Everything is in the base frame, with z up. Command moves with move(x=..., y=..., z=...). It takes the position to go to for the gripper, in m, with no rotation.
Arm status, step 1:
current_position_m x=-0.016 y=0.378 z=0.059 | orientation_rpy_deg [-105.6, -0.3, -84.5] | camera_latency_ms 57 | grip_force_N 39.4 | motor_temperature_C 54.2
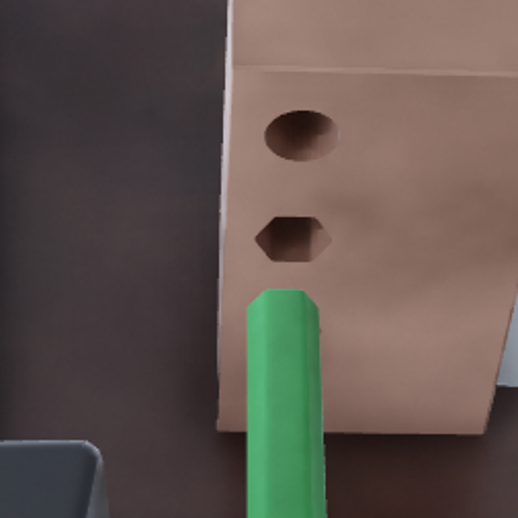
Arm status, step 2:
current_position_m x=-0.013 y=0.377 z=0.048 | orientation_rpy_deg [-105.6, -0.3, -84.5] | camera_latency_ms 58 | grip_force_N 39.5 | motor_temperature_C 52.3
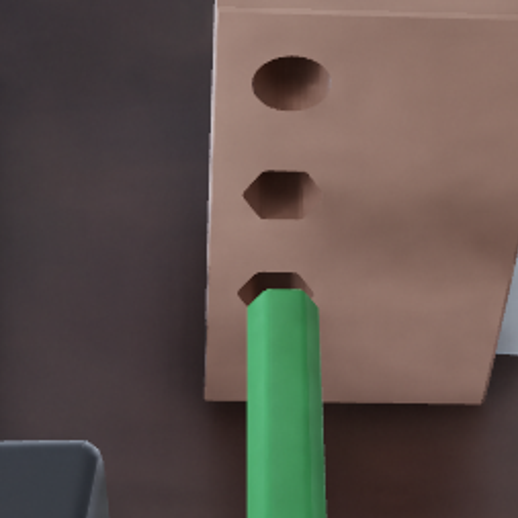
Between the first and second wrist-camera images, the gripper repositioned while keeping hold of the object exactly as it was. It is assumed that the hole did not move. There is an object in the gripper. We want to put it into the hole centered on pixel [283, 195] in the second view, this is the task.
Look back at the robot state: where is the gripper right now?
x=-0.013 y=0.377 z=0.048
